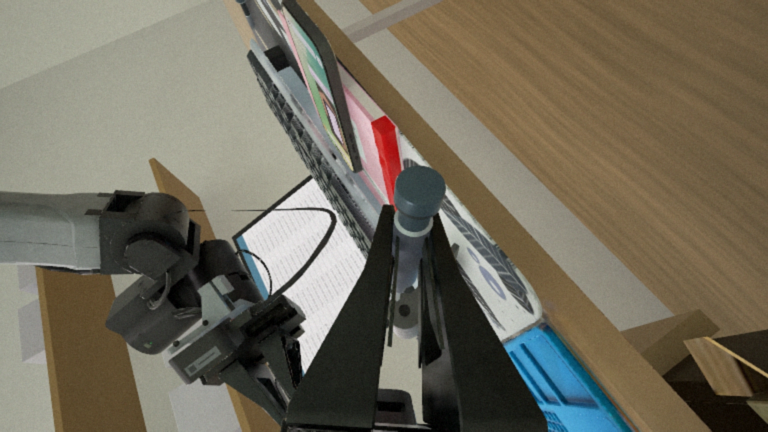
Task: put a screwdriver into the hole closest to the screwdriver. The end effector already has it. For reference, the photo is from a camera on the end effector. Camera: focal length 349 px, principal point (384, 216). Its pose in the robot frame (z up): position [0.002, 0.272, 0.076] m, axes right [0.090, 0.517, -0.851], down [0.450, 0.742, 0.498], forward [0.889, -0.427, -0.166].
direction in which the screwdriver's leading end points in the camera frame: [-0.04, 0.54, 0.84]
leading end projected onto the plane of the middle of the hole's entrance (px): (399, 313)

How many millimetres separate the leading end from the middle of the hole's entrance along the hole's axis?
Unclear when looking along the axis: roughly 16 to 41 mm. A side view would settle it.

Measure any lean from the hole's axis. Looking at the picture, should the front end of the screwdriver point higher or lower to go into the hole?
higher

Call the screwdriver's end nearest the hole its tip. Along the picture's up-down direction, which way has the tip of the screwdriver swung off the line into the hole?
Downward

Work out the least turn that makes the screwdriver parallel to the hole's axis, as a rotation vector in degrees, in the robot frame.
[0, 9, -1]
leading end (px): (396, 300)
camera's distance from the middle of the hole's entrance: 23.3 cm
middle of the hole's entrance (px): (404, 310)

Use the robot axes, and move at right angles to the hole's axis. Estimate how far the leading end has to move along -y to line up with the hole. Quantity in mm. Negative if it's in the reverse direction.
-0.1

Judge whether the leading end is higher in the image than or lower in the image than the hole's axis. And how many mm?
1.7 mm lower

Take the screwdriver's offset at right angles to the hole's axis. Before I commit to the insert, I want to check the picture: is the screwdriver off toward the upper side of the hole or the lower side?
It's off toward the lower side in the picture.

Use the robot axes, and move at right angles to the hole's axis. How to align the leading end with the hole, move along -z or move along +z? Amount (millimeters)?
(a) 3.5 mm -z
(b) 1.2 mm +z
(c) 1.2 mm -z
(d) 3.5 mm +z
a

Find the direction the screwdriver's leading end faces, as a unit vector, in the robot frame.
[0.99, 0.02, 0.16]

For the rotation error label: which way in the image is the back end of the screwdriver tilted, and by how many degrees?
Right, 7°

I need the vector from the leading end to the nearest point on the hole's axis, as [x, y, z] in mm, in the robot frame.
[0.0, 0.1, -3.5]
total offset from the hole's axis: 3.5 mm
